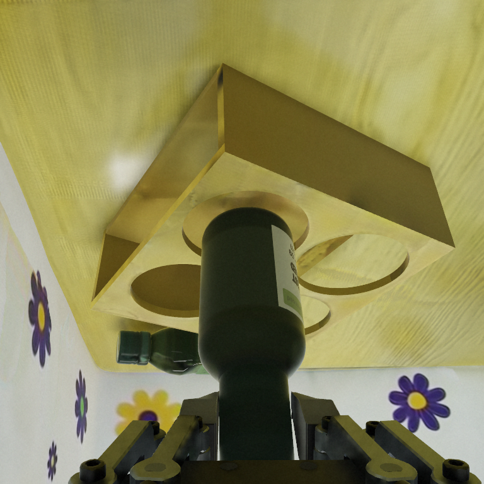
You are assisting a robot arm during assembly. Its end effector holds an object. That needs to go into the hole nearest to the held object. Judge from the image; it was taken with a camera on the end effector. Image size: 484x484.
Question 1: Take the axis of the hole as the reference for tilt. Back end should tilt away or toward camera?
away
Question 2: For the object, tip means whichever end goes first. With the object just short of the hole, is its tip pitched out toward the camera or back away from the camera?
Back away from the camera
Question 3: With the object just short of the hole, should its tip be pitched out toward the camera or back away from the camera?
Out toward the camera
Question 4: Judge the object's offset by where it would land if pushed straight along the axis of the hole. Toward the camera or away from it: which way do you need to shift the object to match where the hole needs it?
Away
